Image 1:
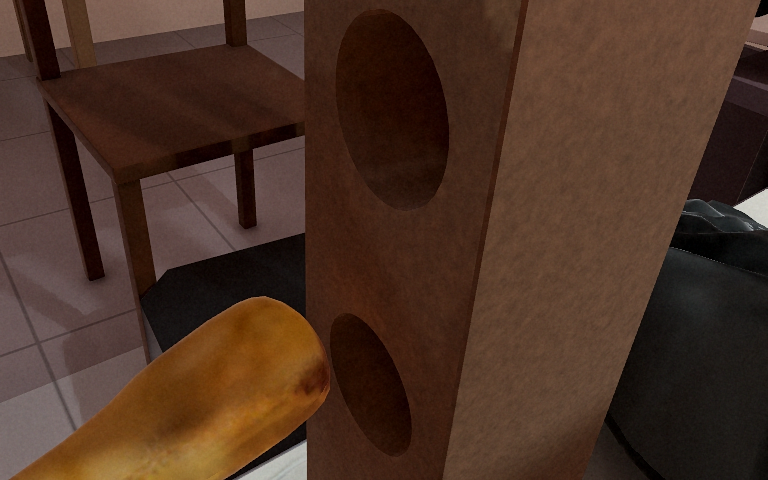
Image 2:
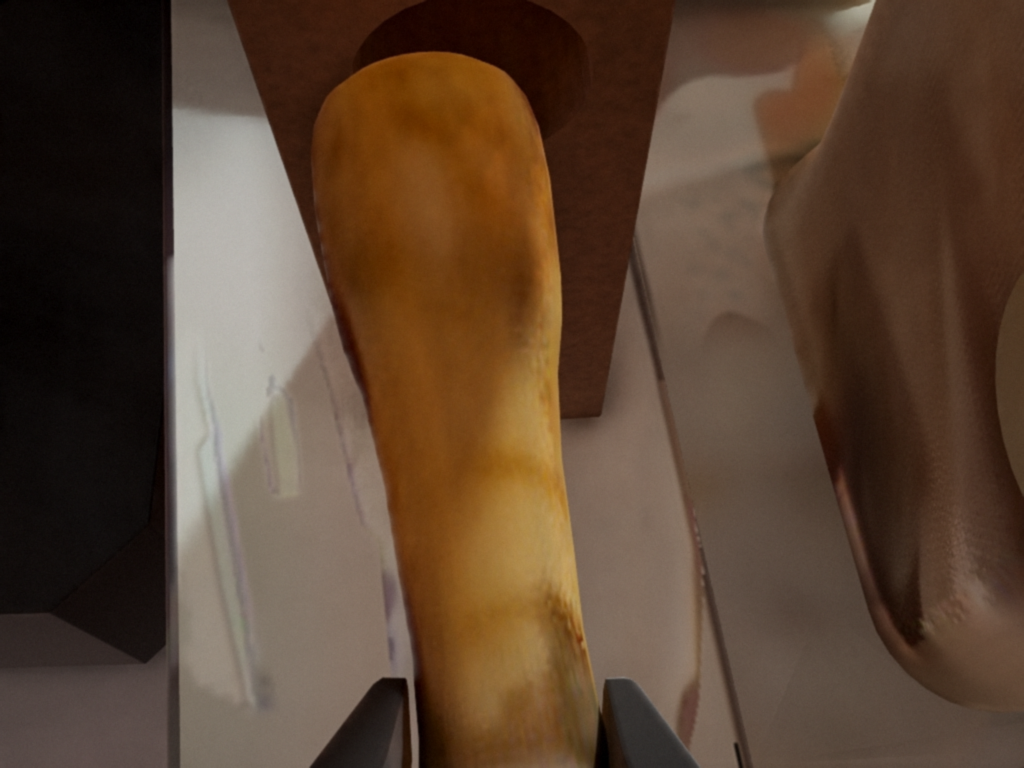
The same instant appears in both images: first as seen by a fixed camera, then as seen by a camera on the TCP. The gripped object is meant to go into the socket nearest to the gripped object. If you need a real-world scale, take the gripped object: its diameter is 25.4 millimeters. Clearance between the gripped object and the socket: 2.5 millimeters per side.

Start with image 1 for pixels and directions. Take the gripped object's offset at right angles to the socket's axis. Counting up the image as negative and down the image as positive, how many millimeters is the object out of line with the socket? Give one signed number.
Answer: -13 mm
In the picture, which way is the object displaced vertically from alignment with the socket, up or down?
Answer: Up
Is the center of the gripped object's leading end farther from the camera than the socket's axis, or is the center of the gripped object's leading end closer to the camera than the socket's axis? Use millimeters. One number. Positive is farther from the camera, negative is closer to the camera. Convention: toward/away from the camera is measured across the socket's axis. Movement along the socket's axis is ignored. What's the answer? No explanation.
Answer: -6
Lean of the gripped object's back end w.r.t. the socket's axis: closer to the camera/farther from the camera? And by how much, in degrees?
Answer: Farther, 10 deg
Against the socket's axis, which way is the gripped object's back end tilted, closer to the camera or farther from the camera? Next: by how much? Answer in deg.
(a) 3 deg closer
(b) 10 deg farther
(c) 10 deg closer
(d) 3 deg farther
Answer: b
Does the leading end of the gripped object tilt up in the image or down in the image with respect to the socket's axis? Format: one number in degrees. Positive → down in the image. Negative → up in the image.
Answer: -14
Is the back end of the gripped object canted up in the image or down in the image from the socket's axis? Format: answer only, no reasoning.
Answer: Down
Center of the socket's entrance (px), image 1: (367, 384)
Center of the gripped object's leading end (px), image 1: (310, 333)
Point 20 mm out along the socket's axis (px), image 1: (277, 424)
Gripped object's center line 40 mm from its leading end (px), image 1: (117, 470)
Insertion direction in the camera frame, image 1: [0.83, -0.27, 0.48]
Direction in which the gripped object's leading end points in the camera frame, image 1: [0.77, -0.53, 0.35]
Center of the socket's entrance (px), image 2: (472, 84)
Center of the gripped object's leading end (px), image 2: (416, 75)
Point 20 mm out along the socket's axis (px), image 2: (481, 218)
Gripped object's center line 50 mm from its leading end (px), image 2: (480, 527)
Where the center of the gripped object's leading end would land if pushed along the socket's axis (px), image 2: (413, 8)
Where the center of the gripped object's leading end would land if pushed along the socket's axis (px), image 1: (353, 316)
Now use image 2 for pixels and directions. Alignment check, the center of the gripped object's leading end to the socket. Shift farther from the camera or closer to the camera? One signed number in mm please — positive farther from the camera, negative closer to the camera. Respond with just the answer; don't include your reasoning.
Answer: 13
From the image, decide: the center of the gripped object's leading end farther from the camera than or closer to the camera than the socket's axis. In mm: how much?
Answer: Closer, 13 mm
